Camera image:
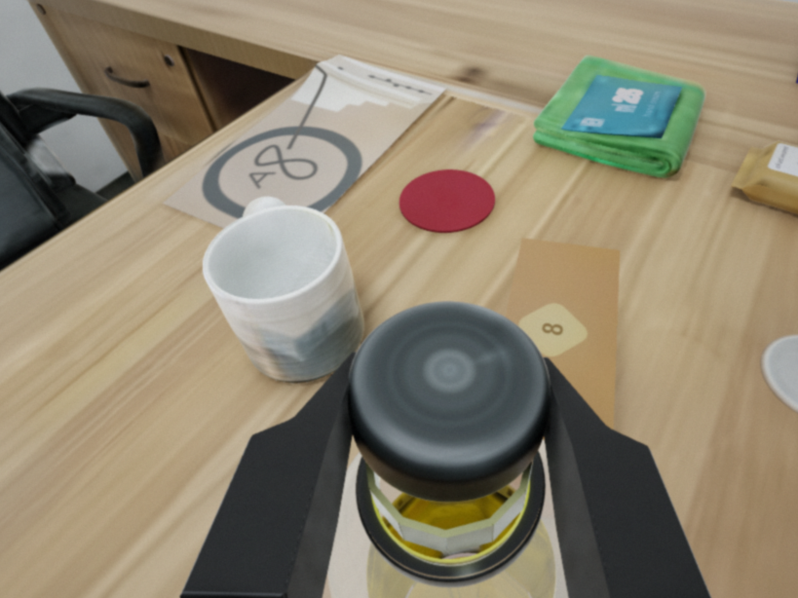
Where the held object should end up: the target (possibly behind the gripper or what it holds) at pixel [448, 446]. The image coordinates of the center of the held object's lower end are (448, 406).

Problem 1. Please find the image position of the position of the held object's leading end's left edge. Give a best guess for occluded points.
(350, 412)
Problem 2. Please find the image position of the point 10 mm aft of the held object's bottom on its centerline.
(449, 379)
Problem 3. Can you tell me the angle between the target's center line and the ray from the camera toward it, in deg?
25
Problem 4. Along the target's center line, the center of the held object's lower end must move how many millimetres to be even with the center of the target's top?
3.2 mm
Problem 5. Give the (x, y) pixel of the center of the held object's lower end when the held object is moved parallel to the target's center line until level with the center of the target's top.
(449, 413)
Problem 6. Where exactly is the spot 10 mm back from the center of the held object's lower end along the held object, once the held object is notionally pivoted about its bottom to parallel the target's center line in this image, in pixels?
(445, 380)
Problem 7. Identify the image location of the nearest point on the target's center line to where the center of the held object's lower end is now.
(448, 439)
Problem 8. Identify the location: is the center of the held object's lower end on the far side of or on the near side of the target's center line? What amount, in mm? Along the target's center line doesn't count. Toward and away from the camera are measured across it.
7.5 mm to the far side
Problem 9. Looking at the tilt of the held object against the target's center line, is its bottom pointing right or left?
Left
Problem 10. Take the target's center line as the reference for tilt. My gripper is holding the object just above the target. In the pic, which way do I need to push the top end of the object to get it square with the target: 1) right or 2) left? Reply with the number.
2
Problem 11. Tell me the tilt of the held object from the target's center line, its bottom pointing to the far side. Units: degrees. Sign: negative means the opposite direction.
-1
